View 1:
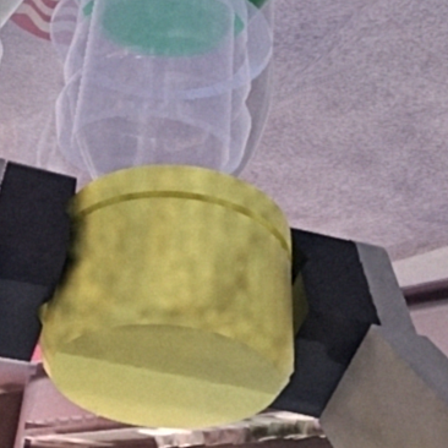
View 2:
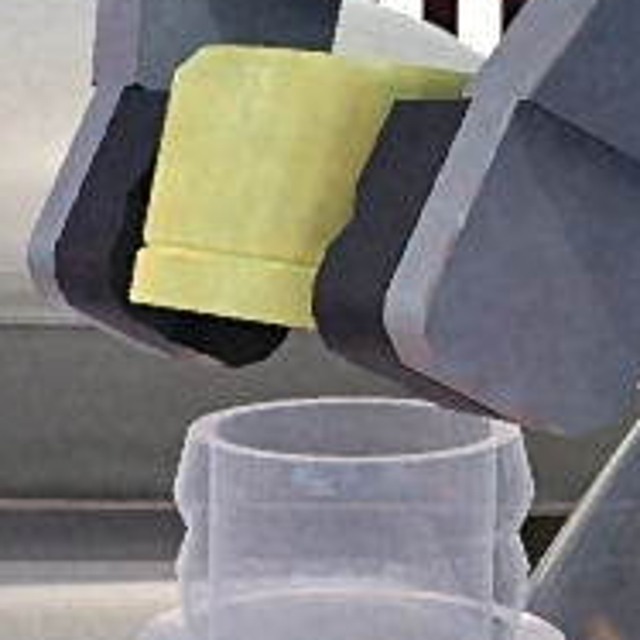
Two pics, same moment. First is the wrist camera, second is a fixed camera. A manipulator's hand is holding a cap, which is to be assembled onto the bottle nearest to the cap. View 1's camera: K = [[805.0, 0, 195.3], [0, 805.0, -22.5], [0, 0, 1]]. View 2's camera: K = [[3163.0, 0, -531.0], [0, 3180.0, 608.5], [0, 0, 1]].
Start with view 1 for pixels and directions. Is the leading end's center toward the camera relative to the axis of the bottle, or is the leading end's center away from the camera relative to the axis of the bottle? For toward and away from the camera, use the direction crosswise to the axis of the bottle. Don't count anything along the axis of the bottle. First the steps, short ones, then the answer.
View 1: leading end at (175,235), bottle at (149,152)
View 2: leading end at (336,332), bottle at (352,428)
Let g be the gap along the axis, d the offset away from view 1's camera, and s the offset to the right in view 1
s ≈ 4.5 mm
In view 1 it looks 10.7 mm out along the axis: 0.91 g + 0.41 d - 0.01 s = 10.7
In view 2 it looks -1.3 mm across the axis (right is positive): -0.71 d + 0.7 s = -1.3
Solving: g = 9.0 mm, d = 6.3 mm
Answer: Away
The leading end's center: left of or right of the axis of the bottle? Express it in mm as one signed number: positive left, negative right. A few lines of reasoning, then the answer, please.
Leading end at (175,235), bottle at (149,152)
Gap along the axis ≈ 9.0 mm
Pushed straight on, it lands at (180,173)
Its miss has a component of 32.4 px right
Scale that way ≈ 7.18 px/mm
Offset = 32.4 / 7.18 = 4.5 mm
Answer: -4.5
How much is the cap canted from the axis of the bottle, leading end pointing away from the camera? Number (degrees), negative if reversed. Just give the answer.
+14
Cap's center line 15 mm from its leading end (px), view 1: (167,344)
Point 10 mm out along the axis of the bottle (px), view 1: (142,224)
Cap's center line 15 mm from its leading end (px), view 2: (373,132)
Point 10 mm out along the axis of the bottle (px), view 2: (354,301)
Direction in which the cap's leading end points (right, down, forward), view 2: [-0.15, 0.98, 0.13]
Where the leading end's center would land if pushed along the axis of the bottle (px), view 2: (334,448)
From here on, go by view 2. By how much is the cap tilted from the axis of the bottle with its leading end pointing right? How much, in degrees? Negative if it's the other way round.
-9
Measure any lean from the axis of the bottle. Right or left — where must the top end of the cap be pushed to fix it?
It must be pushed to the left.
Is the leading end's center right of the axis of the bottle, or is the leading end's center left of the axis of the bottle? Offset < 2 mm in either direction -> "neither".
neither
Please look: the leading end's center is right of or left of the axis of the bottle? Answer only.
Left
